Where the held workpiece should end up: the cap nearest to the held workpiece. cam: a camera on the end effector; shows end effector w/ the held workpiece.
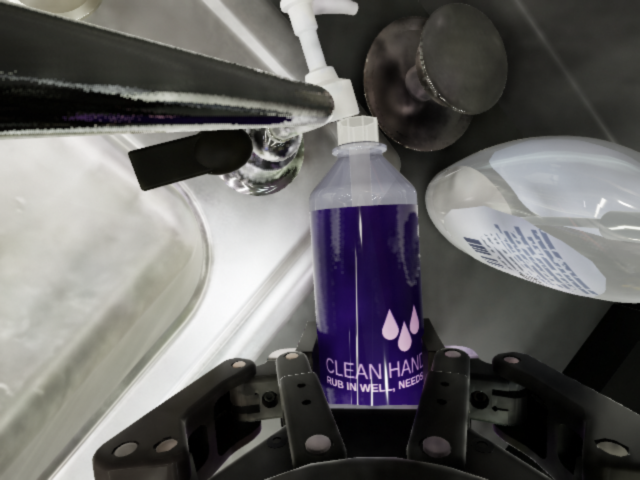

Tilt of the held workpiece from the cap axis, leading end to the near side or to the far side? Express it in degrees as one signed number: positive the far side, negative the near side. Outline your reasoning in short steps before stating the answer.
If it were straight, the held workpiece would be seen about 90° from end-on
It's seen about 75° from end-on
Its rear end leans 90 - 75 = 15° to the near side, so its leading end points to the far side
Final answer: 15
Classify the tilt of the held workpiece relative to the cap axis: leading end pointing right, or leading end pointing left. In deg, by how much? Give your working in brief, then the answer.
Leading end at (357, 122)
50 mm back along its center line: (363, 234)
If it were straight, that would be at (385, 226)
The difference has a component of 23.2 px left
At about 2.19 px/mm, that's 23.2 / 2.19 = 10.6 mm
Its rear end leans asin(10.6 / 50) = 12° that way, so its leading end points right
Final answer: 12° right
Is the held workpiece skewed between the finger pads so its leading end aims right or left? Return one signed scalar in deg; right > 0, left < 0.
0
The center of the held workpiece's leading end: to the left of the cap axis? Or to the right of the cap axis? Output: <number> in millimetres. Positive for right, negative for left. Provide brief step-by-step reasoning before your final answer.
Leading end at (357, 122), cap at (333, 122)
Gap along the axis ≈ 3.2 mm
Pushed straight in, it lands at (355, 114)
Its miss has a component of 23.7 px right
Scale that way ≈ 2.3 px/mm
Offset = 23.7 / 2.3 = 10.3 mm
Final answer: 10.3
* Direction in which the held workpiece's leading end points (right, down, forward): [-0.06, -1.00, -0.03]
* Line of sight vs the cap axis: 89°
